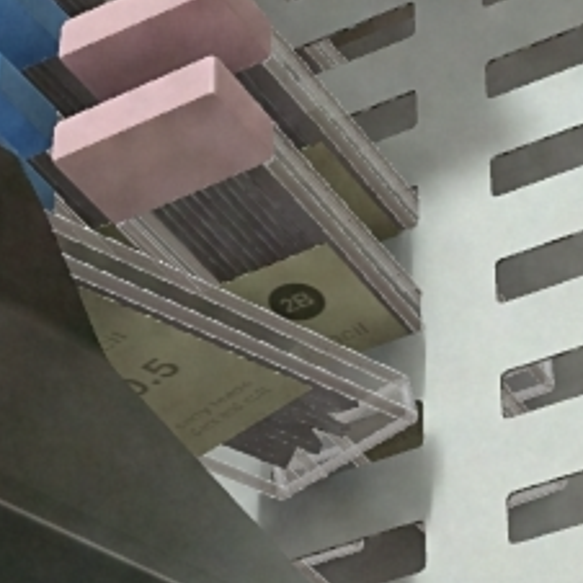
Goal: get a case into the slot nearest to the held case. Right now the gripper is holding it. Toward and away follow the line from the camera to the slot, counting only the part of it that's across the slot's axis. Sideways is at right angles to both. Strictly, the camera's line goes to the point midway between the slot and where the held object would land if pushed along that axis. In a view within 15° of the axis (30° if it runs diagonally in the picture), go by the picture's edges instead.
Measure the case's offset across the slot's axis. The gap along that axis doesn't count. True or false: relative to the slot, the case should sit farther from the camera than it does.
True
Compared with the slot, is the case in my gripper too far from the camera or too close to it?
It's too close to the camera.
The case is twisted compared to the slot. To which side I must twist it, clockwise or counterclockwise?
Clockwise
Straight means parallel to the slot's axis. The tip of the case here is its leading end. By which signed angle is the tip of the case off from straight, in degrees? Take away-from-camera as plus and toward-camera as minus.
+5°
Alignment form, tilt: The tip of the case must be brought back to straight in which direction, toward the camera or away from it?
The tip must be brought back 5° toward the camera.
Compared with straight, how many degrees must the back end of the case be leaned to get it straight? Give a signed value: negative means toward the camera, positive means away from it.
+5°
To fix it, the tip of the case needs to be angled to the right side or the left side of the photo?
It needs to be angled to the left side.
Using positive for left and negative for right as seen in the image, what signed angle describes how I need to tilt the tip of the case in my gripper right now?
15°
